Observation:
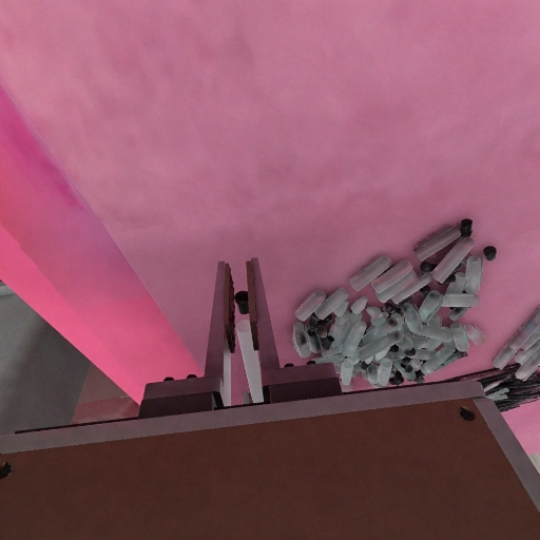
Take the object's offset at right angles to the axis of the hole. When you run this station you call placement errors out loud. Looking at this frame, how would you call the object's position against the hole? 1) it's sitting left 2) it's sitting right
2

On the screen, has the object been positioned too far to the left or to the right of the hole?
It has been positioned too far to the right.

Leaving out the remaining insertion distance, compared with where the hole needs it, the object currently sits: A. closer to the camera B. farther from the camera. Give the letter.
B

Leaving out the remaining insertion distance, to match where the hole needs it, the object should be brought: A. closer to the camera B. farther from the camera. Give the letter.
A
